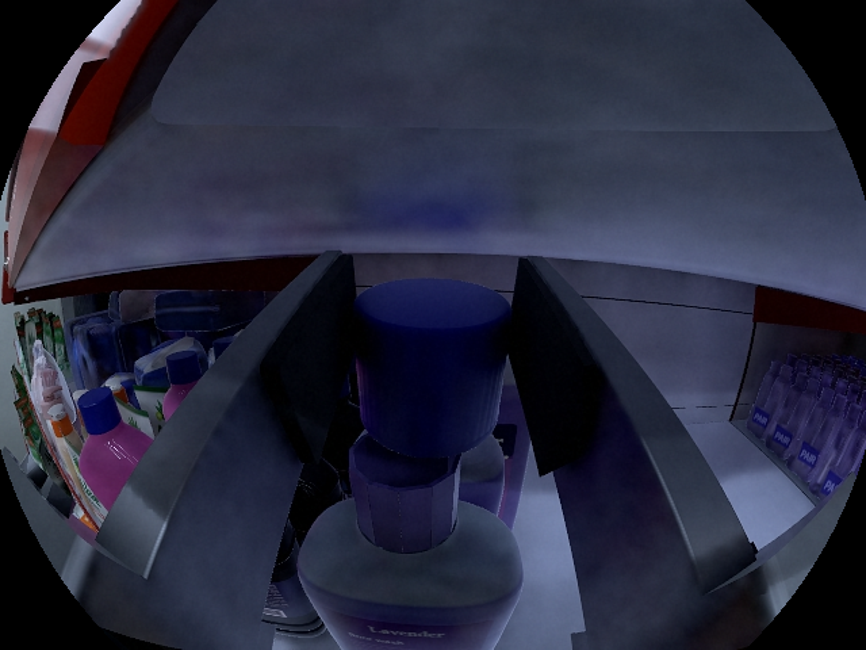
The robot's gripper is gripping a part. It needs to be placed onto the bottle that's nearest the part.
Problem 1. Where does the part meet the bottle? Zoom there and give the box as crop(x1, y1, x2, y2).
crop(190, 220, 530, 560)
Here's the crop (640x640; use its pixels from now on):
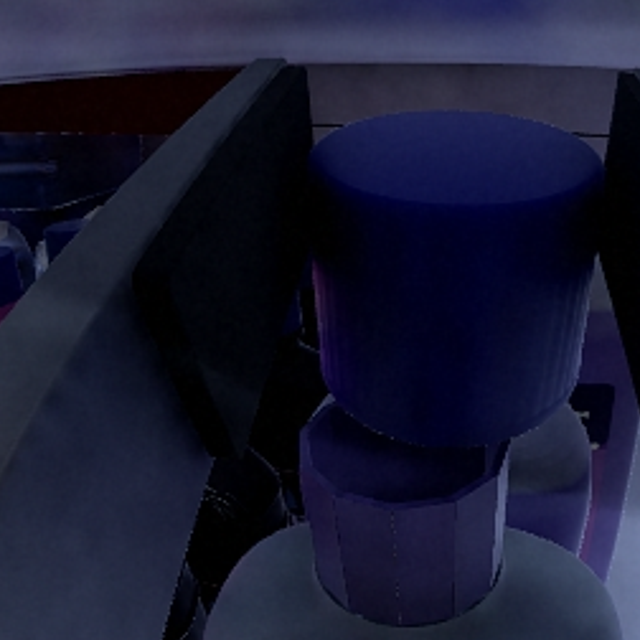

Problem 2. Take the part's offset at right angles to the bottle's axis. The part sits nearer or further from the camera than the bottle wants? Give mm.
Further, 3.9 mm.

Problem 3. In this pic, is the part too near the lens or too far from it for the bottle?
Too far

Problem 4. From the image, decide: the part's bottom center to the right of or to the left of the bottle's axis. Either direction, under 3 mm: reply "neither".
right

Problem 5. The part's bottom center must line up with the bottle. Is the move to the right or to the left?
left

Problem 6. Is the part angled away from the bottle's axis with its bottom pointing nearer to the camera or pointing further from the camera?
further

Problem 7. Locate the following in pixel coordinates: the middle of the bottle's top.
[402, 439]

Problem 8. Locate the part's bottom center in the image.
[450, 353]

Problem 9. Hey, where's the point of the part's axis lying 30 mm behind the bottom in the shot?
[455, 168]

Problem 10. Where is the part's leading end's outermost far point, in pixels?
[446, 285]

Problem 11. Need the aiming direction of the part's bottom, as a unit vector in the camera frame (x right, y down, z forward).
[-0.03, 0.92, 0.40]

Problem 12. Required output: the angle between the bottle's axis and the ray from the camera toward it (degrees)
54 deg

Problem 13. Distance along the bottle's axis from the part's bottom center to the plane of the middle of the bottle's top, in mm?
13.4 mm

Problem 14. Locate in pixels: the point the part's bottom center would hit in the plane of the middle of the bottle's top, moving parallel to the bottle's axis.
[449, 425]
